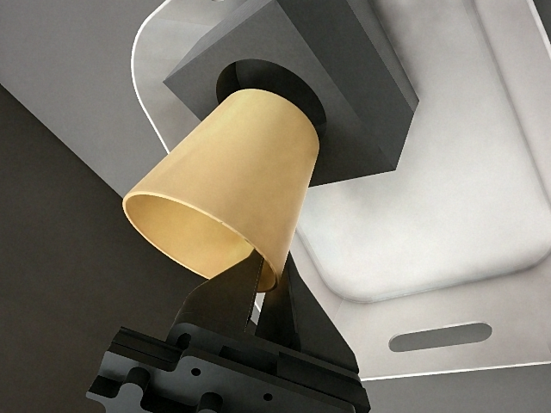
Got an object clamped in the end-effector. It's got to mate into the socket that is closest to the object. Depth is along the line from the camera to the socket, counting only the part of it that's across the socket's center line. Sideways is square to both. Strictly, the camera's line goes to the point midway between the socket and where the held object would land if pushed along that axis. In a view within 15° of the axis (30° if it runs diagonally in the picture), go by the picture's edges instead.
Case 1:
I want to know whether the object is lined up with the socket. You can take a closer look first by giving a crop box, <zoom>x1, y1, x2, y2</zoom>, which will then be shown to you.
<zoom>140, 20, 420, 300</zoom>
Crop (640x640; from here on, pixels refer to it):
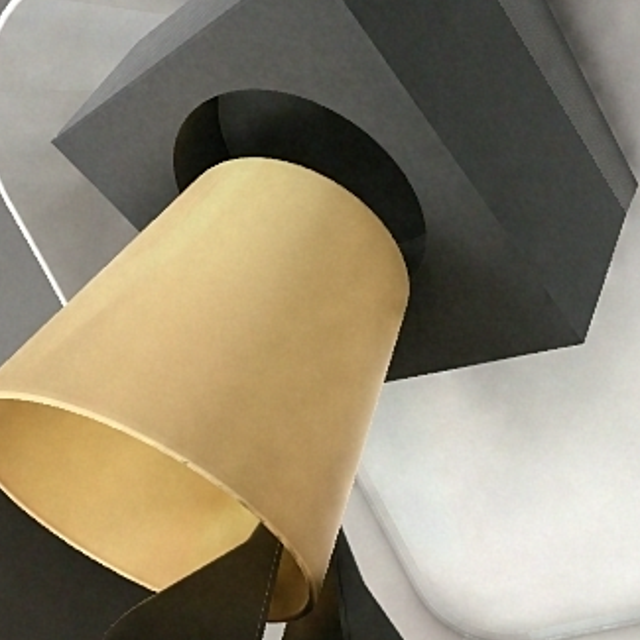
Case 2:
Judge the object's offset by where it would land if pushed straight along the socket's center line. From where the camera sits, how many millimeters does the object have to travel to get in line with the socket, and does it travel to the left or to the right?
5.5 mm, to the left
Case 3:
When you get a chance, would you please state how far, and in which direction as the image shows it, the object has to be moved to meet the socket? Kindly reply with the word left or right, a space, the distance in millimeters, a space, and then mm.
left 5.5 mm
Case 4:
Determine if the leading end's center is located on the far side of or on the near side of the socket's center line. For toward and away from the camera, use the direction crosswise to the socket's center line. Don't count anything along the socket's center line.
Far side
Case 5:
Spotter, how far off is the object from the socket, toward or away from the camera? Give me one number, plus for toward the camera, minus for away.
-5.1 mm
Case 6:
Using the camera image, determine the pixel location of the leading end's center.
(297, 255)
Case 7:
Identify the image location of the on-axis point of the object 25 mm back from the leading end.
(251, 331)
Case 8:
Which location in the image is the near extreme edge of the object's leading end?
(342, 181)
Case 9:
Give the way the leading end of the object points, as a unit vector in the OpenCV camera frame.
[0.40, -0.77, 0.49]
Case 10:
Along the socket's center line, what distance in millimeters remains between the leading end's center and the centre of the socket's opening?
6.9 mm
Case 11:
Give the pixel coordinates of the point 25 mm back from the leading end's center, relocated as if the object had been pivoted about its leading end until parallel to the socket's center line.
(252, 331)
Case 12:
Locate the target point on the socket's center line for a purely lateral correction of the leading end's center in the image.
(284, 230)
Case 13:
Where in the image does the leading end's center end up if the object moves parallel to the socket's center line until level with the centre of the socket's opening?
(308, 236)
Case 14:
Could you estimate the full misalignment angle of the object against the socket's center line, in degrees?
1°
